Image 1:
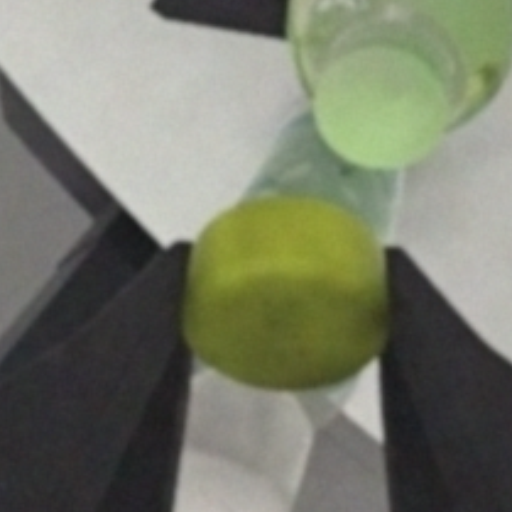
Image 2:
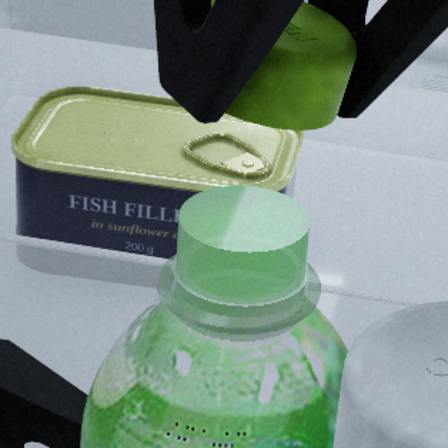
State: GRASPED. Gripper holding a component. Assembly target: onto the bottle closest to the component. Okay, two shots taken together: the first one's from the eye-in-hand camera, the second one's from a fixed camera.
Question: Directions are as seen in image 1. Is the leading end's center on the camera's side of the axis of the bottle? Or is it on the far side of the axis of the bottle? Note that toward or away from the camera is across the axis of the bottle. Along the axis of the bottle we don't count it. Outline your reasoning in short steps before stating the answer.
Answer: Image 1: leading end at (287, 270), bottle at (380, 110)
Image 2: leading end at (256, 88), bottle at (244, 217)
Let g be the gap along the axis, d the offset away from image 1's camera, and s the offset to the right in image 1
s ≈ -6.2 mm
In image 1 it looks 28.0 mm out along the axis: 0.43 g + 0.9 d + 0.05 s = 28.0
In image 2 it looks 23.1 mm out along the axis: 0.86 g - 0.46 d + 0.21 s = 23.1
Solving: g = 36.0 mm, d = 14.3 mm
So: far side
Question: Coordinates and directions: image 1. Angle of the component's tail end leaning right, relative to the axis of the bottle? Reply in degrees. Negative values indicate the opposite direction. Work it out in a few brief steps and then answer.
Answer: Leading end at (287, 270)
10 mm back along its center line: (285, 318)
If it were straight, that would be at (271, 311)
The difference has a component of 14.9 px right
At about 6.98 px/mm, that's 14.9 / 6.98 = 2.1 mm
Its tail end leans asin(2.1 / 10) = 12° that way, so its leading end points left
So: +12
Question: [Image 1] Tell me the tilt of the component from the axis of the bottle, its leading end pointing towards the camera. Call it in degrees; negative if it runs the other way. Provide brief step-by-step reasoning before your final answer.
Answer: Leading end at (287, 270)
10 mm back along its center line: (285, 318)
If it were straight, that would be at (271, 311)
The difference has a component of 2.8 px away from the camera
At about 4.87 px/mm, that's 2.8 / 4.87 = 0.6 mm
Its tail end leans asin(0.6 / 10) = 3° that way, so its leading end points towards the camera
So: +3
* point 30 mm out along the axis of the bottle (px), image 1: (357, 192)
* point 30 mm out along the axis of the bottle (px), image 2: (255, 80)
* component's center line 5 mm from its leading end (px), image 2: (264, 63)
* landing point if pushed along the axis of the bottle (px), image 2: (243, 259)
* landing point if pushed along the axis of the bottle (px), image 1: (329, 162)
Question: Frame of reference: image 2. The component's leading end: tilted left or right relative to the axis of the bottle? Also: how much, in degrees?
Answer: 13 degrees left
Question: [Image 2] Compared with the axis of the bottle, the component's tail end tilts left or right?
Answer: right
